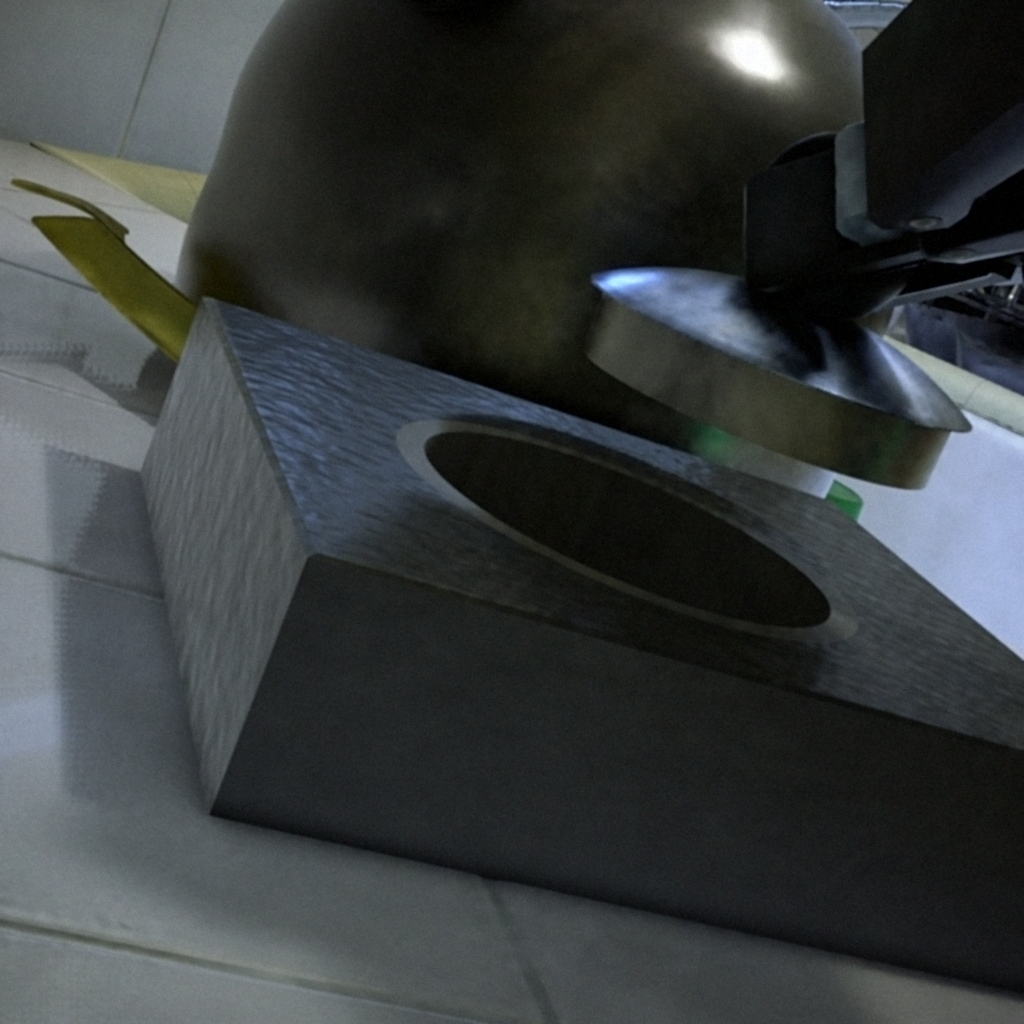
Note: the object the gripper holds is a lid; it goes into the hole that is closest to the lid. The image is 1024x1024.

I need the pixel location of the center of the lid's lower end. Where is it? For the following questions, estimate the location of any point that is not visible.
(753, 413)
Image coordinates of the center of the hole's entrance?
(628, 523)
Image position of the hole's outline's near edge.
(601, 573)
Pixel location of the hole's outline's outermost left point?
(429, 437)
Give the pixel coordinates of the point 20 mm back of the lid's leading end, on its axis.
(795, 312)
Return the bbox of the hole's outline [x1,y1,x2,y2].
[424, 431, 830, 627]
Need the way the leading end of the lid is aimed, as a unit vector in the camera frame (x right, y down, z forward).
[-0.35, 0.91, 0.23]
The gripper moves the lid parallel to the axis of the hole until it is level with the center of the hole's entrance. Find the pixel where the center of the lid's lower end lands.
(706, 520)
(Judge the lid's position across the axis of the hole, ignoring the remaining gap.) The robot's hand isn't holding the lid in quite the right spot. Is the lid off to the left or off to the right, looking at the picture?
It's off to the right.
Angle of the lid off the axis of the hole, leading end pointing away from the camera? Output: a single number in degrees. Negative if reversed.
0
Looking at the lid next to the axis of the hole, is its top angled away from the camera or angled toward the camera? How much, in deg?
0°
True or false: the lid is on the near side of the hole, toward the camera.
False
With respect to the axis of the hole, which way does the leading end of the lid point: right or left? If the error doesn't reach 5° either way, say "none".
none
